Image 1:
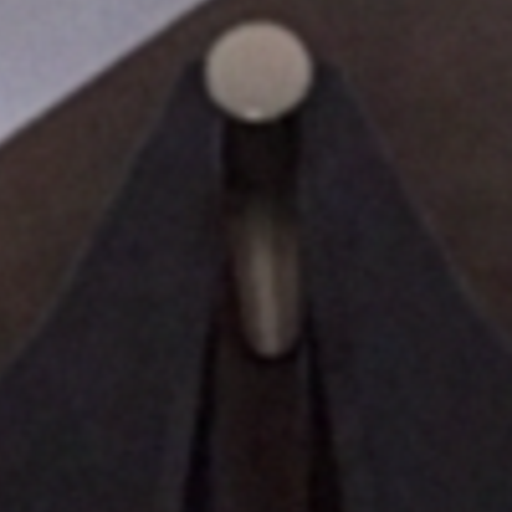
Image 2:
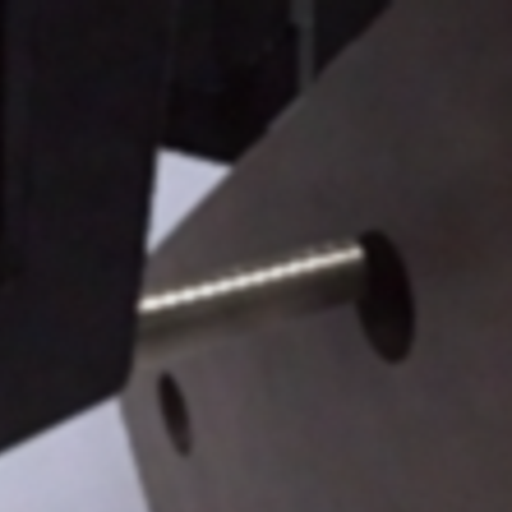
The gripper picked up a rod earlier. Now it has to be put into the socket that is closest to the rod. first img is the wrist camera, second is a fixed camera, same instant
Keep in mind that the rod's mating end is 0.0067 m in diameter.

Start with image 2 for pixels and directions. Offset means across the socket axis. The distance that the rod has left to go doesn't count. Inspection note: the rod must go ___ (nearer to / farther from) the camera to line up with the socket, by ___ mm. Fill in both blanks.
Farther from, 1.6 mm
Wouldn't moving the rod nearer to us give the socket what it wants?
No
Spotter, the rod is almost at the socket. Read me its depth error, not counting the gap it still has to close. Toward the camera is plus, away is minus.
+1.6 mm
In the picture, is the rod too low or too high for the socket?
It's too high in the picture.
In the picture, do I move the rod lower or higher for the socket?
Move it lower in the picture.
